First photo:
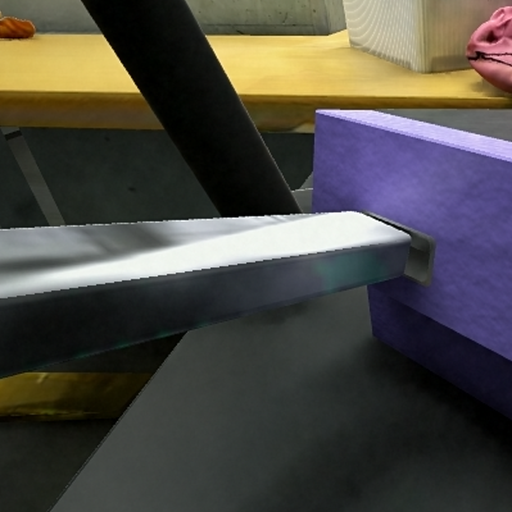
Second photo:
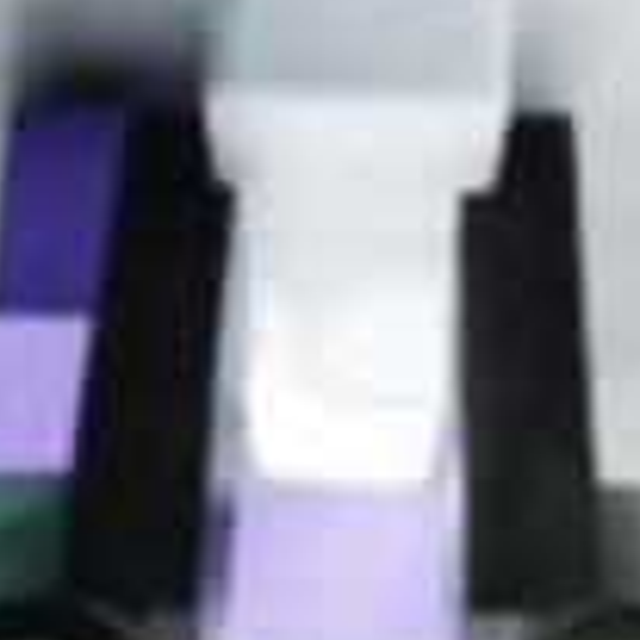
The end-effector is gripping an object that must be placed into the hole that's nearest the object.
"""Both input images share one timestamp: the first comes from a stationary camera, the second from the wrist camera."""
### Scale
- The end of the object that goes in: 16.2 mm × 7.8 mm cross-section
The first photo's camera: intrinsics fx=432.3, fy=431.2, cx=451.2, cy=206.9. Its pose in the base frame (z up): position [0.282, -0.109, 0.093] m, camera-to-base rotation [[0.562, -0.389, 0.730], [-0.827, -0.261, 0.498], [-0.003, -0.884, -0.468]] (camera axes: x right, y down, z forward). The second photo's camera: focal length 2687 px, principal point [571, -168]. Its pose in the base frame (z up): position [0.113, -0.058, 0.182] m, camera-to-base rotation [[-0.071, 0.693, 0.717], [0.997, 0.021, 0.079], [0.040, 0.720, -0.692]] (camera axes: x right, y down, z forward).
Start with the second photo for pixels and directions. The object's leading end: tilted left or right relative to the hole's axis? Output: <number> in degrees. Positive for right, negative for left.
1
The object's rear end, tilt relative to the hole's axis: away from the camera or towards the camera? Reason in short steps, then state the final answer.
If it were straight, the object would be seen about 18° from end-on
It's seen about 9° from end-on
Its rear end leans 18 - 9 = 9° towards the camera, so its leading end points away from the camera
Answer: towards
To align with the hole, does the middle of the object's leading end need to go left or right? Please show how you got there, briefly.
Leading end at [347, 436], hole at [321, 433]
Gap along the axis ≈ 0.9 mm
Pushed straight in, it lands at [346, 439]
Its miss has a component of 25.9 px right
Scale that way ≈ 10.74 px/mm
Offset = 25.9 / 10.74 = 2.4 mm
Answer: left
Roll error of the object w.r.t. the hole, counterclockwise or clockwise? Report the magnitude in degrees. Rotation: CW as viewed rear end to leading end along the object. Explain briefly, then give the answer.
Across its leading end, its midline runs from [263, 434] to [430, 438]
Matched to the hole, that would run from [263, 434] to [430, 437]
So it's rolled about 0°
Answer: 0 degrees
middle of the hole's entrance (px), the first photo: [393, 246]
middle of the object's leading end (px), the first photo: [381, 241]
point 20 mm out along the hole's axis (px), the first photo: [304, 278]
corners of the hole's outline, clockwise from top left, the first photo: [363, 212], [431, 239], [426, 284], [360, 252]
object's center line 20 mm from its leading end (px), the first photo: [294, 253]
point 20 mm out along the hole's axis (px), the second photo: [329, 359]
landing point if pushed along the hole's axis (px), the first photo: [384, 240]
